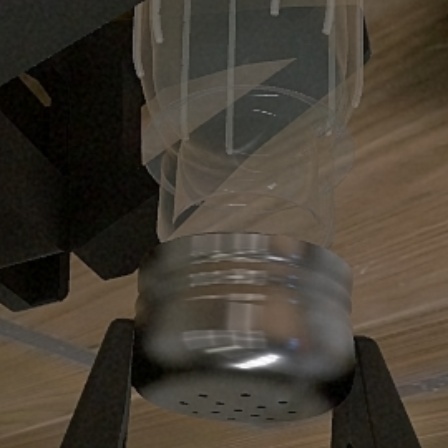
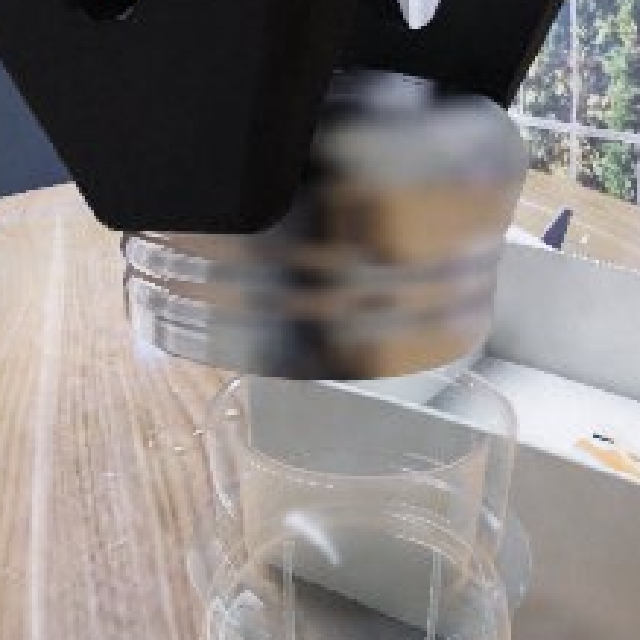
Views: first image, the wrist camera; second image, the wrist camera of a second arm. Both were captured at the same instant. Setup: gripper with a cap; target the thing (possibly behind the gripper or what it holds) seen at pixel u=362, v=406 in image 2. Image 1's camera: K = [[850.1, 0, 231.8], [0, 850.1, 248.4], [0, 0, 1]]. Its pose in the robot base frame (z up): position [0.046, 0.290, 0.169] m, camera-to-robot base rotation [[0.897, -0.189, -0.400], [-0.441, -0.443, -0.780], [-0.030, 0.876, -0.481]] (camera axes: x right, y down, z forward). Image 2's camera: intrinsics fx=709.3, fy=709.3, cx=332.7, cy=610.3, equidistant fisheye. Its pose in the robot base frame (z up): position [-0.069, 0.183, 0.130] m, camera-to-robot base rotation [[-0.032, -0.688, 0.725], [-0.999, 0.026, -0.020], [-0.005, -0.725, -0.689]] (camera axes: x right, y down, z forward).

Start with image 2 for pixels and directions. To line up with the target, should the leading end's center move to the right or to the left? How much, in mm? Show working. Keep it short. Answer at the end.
Leading end at x=308, y=296, target at x=362, y=406
Gap along the axis ≈ 10.4 mm
Pushed straight on, it lands at x=310, y=396
Its miss has a component of 51.7 px to the left
Scale that way ≈ 10.34 px/mm
Offset = 51.7 / 10.34 = 5.0 mm
Final answer: right, 5.0 mm

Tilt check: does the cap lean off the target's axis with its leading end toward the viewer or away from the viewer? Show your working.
Leading end at x=308, y=296
10 mm back along its center line: x=315, y=193
If it were straight, that would be at x=306, y=191
The difference has a component of 1.2 px toward the viewer
At about 1.91 px/mm, that's 1.2 / 1.91 = 0.6 mm
Its back end leans asin(0.6 / 10) = 3° that way, so its leading end points away from the viewer
Final answer: away

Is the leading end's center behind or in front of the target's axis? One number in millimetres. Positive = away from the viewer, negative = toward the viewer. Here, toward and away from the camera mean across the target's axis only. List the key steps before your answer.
Image 2: leading end at x=308, y=296, target at x=362, y=406
Image 1: leading end at x=245, y=275, target at x=246, y=234
Let g be the gap along the axis, d the offset away from image 2's camera, and s the offset to the right in image 2
s ≈ -5.0 mm
In image 2 it looks 10.2 mm out along the axis: 0.89 g + 0.45 d + 0.02 s = 10.2
In image 1 it looks 0.0 mm across the axis (right is positive): 0.91 d + 0.41 s = 0.0
Solving: g = 10.4 mm, d = 2.3 mm
Final answer: 2.3
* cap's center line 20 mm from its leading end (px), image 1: x=238, y=401
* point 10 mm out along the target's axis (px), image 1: x=244, y=288
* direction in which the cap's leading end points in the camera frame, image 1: [0.06, -0.92, 0.39]
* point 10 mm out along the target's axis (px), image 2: x=364, y=308
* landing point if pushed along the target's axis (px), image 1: x=246, y=217

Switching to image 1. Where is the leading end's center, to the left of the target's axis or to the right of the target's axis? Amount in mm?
0.0 mm
